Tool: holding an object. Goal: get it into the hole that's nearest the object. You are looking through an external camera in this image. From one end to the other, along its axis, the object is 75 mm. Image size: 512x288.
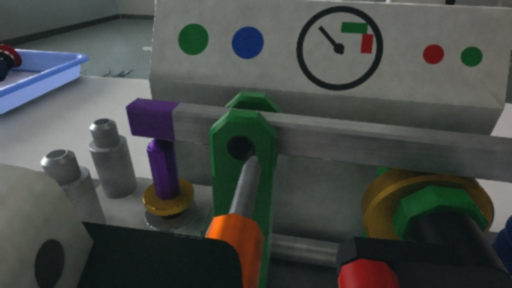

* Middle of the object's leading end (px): [254, 159]
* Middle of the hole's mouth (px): [241, 148]
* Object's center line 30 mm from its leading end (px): [237, 224]
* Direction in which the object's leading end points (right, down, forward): [0.13, -0.49, 0.86]
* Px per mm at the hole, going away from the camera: 2.3
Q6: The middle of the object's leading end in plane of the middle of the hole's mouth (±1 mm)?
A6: No
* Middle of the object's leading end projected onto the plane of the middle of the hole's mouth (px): [257, 149]
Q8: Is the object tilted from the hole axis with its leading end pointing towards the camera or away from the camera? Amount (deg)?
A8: Away, 2°
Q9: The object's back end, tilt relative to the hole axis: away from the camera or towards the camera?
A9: Towards
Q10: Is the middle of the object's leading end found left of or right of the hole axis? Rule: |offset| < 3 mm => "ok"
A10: Right
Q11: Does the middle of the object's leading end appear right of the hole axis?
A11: Yes
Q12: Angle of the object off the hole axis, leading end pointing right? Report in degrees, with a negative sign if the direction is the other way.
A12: -2
